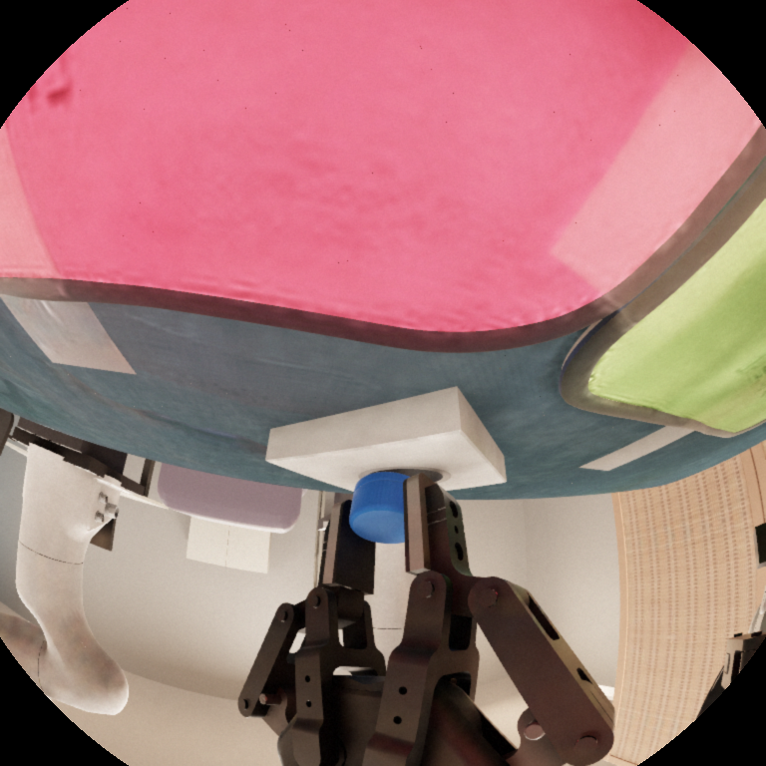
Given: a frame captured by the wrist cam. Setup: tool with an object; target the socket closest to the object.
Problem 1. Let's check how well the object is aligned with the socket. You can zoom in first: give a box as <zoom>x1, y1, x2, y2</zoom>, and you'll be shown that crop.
<zoom>270, 390, 480, 600</zoom>
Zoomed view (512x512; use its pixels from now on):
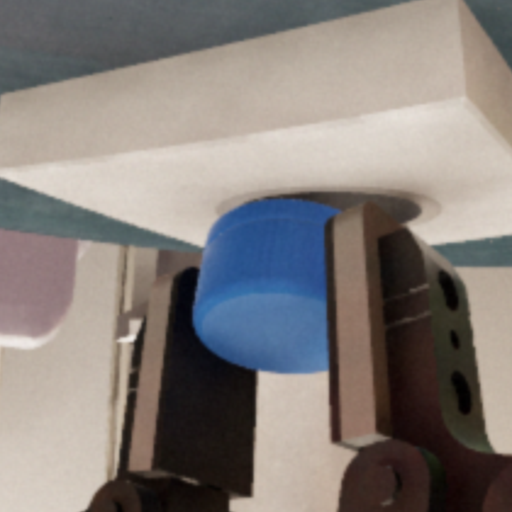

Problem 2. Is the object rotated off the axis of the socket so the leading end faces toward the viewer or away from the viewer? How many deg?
away, 27 deg

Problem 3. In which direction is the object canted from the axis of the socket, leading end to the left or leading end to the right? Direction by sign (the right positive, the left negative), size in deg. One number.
4

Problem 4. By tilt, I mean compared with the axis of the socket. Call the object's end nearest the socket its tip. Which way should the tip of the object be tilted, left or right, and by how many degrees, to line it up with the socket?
Left, 4 degrees

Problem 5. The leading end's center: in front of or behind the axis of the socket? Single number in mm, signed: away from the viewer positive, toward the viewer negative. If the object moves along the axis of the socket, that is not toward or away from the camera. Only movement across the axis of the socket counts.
-2.4

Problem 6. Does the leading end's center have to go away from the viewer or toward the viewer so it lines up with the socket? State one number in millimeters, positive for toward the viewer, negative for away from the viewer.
-2.4

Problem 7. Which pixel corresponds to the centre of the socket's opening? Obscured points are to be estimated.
(328, 214)

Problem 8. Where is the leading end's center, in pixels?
(292, 252)

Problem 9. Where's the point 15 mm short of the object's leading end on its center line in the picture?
(284, 325)

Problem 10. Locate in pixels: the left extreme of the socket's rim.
(235, 213)

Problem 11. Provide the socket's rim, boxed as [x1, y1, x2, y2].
[235, 191, 421, 232]

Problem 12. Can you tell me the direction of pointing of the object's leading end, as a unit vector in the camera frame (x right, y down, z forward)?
[0.11, -0.54, 0.83]

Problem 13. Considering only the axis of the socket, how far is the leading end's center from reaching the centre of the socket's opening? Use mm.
7.4 mm

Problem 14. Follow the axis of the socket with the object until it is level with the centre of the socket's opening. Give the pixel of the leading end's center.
(293, 211)

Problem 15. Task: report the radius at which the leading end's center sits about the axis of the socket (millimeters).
6.6 mm
